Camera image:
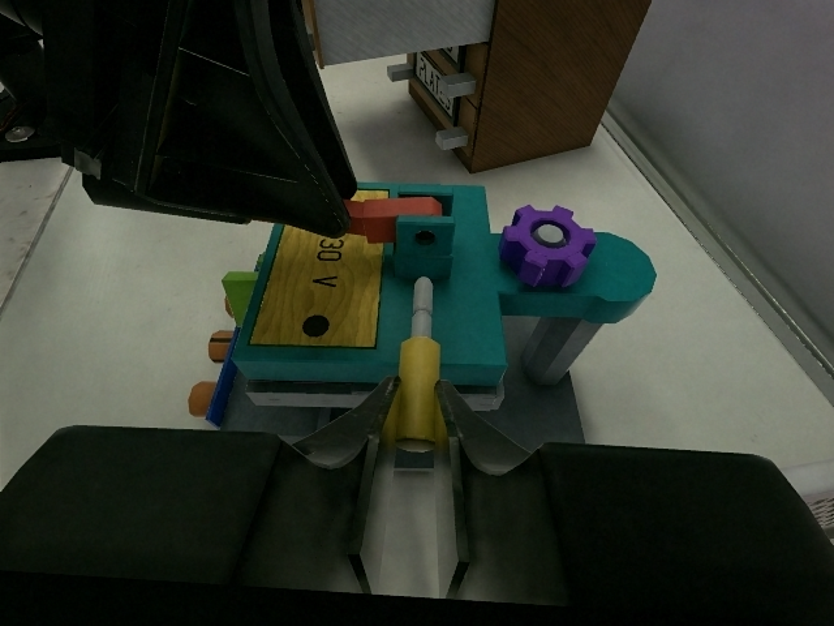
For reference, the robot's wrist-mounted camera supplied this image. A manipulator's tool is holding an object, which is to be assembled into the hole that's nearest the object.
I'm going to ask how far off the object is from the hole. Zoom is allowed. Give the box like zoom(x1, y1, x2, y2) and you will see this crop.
zoom(340, 190, 490, 340)
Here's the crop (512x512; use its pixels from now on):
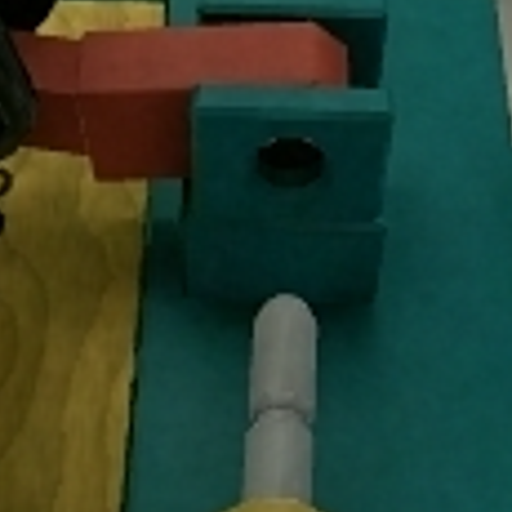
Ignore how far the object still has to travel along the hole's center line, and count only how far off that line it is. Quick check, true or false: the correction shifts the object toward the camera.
False
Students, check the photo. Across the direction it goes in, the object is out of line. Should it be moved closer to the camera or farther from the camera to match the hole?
Farther
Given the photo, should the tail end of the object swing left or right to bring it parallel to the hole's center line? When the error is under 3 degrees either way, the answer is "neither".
neither
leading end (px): (286, 306)
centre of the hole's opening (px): (290, 170)
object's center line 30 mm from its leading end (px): (276, 502)
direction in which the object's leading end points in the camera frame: [0.05, -0.82, 0.58]
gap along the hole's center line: 26 mm
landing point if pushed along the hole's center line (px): (290, 160)
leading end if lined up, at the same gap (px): (286, 316)
